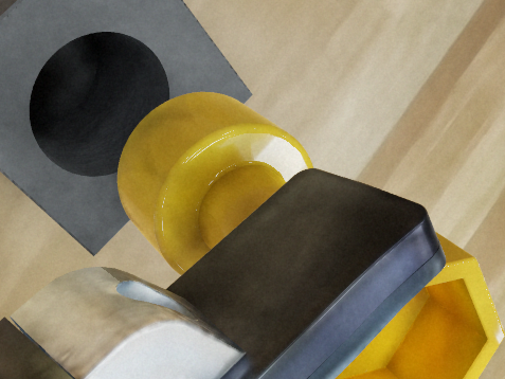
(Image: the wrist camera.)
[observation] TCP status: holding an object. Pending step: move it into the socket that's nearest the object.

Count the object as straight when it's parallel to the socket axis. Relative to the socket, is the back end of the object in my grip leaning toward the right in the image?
No

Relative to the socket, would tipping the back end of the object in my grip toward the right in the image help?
Yes

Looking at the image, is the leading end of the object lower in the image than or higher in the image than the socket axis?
Lower

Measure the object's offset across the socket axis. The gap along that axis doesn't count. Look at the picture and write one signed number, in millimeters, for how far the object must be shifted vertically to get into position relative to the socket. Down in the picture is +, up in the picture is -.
-4 mm
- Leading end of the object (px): (193, 168)
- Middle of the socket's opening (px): (102, 105)
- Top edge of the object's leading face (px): (189, 90)
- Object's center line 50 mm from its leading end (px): (337, 296)
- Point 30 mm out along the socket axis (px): (170, 150)
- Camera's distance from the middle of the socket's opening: 18.0 cm
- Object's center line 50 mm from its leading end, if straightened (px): (367, 284)
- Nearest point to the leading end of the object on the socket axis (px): (172, 152)
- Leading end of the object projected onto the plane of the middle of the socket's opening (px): (122, 120)
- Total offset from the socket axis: 6 mm
